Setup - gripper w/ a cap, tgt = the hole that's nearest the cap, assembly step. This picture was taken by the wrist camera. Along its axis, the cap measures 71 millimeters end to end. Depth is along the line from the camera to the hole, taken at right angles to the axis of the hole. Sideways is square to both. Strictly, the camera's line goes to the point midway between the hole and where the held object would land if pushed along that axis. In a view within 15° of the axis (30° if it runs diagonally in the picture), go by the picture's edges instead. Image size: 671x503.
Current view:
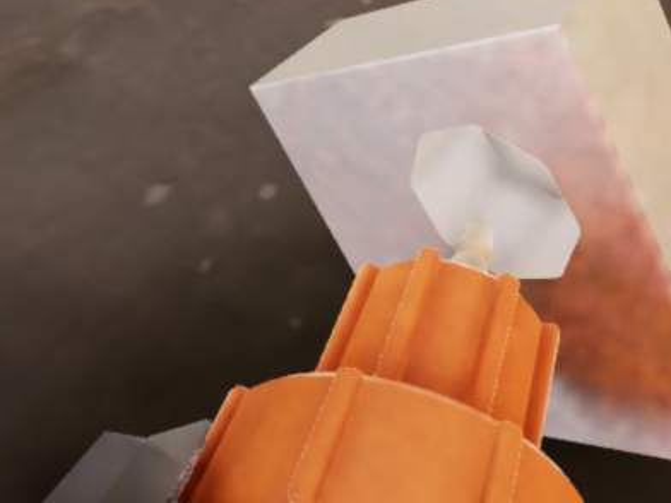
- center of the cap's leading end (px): (480, 230)
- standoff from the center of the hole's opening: 7.5 mm
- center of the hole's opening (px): (490, 205)
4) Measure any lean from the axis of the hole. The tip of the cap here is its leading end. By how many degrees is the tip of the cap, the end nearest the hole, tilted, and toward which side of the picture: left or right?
17° to the left
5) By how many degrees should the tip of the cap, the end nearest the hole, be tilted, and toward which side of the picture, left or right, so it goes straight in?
17° to the right
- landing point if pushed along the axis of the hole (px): (497, 208)
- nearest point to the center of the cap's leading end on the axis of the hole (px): (473, 227)
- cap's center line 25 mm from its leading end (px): (448, 333)
